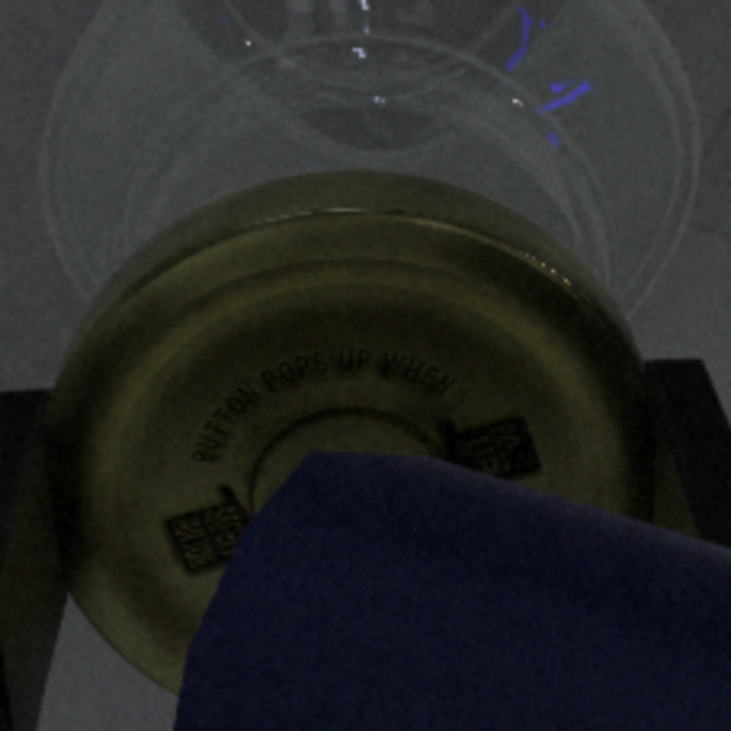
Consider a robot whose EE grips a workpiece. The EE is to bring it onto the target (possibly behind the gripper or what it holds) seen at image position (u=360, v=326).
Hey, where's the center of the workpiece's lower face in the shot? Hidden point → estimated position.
[353, 441]

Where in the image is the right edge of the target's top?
[614, 331]

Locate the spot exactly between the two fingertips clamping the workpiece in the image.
[352, 430]

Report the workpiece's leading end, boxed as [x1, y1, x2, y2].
[53, 166, 650, 678]

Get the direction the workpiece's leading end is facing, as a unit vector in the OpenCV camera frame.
[-0.03, -0.39, 0.92]

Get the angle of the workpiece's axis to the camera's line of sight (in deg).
32 degrees

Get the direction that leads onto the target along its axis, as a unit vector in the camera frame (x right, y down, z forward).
[-0.01, -0.41, 0.91]

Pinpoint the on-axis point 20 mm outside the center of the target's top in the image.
[358, 424]

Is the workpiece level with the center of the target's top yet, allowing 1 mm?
No

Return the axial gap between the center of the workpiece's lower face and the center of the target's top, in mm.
9 mm

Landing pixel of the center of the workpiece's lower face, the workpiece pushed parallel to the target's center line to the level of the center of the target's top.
[354, 398]

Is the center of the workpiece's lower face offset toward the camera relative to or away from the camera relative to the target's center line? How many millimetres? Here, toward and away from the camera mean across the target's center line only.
Away, 9 mm

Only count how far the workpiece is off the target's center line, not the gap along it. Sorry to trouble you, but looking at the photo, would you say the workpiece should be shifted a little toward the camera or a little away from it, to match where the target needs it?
toward

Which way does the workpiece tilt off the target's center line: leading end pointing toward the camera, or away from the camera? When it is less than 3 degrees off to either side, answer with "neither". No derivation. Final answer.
neither

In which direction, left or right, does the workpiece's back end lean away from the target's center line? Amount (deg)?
Right, 1 degree
